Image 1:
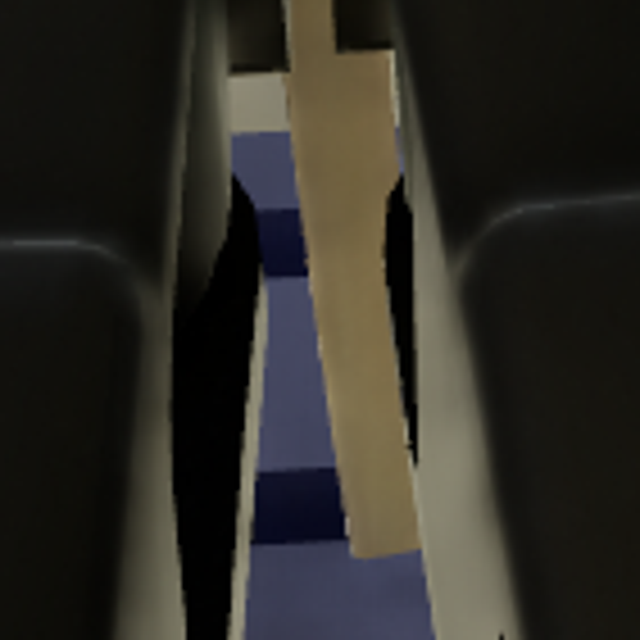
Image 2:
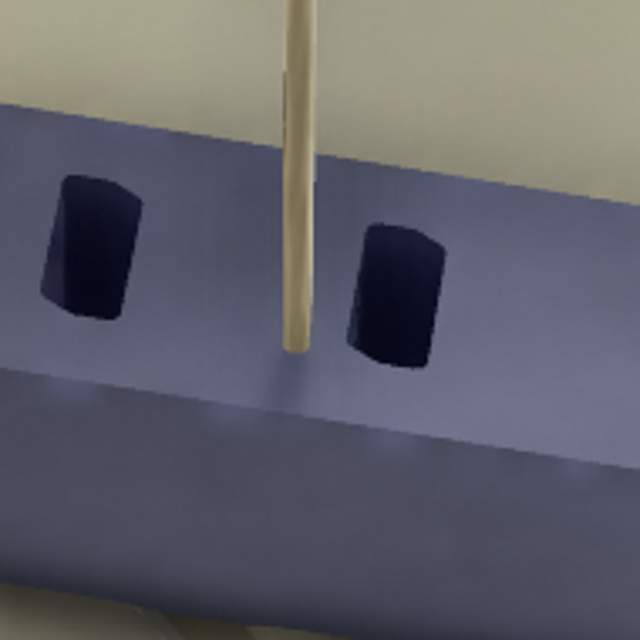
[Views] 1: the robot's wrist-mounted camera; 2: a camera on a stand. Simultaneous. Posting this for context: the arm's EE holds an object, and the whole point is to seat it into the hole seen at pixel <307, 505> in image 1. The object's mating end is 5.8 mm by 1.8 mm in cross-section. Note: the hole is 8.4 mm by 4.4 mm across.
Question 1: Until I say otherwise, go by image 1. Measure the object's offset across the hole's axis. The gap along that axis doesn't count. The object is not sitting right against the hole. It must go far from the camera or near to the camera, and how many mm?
Far from the camera, by 5 mm.

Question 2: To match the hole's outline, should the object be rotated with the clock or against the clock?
with

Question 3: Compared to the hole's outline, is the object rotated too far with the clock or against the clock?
against

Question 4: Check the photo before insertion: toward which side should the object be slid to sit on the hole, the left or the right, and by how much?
The left, 5 mm

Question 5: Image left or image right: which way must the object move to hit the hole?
Image left

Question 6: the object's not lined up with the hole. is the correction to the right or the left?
to the left
